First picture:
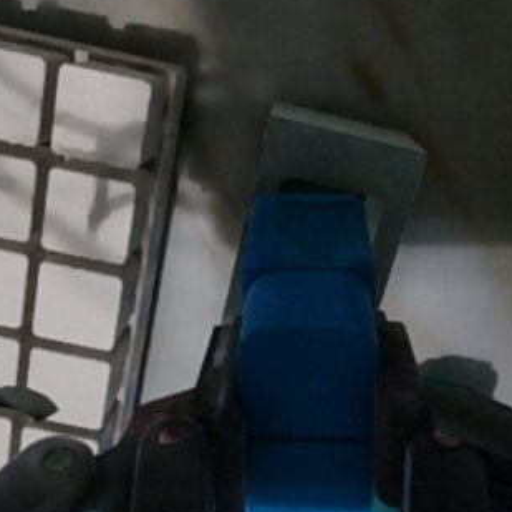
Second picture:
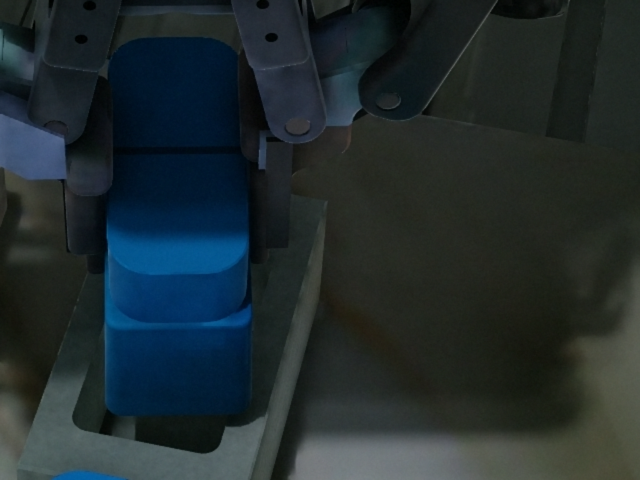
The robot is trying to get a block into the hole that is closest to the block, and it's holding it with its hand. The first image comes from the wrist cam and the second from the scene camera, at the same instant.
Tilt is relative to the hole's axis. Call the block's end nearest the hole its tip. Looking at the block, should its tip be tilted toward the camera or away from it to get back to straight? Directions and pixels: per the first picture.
away
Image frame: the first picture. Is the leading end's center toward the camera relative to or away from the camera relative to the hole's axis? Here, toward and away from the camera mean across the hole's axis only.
toward
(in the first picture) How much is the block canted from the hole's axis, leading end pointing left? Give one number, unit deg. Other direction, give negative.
-1.0
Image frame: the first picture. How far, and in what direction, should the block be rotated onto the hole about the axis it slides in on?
14.7 degrees clockwise
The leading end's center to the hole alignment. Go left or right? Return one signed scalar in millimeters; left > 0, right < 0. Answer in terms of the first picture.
-0.1
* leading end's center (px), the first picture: (308, 287)
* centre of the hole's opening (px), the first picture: (308, 280)
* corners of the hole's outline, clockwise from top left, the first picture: (282, 174), (386, 199), (332, 377), (236, 354)
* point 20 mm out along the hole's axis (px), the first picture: (309, 309)
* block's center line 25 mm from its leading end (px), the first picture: (308, 341)
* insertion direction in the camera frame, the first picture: [0.03, -0.24, 0.97]
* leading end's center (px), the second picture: (176, 292)
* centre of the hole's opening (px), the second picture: (177, 332)
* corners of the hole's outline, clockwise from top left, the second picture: (140, 217), (278, 243), (216, 456), (67, 427)
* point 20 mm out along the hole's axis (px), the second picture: (178, 275)
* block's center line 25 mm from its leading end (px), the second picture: (176, 233)
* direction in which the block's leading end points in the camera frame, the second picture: [-0.05, 0.55, 0.84]
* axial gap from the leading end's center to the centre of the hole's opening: 10.9 mm
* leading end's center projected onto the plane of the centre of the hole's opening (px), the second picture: (175, 323)
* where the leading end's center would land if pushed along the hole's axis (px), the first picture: (307, 273)
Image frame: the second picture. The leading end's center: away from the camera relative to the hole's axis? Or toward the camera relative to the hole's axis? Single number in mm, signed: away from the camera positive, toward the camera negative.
2.6
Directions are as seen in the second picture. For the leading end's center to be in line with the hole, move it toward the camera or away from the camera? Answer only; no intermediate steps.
toward
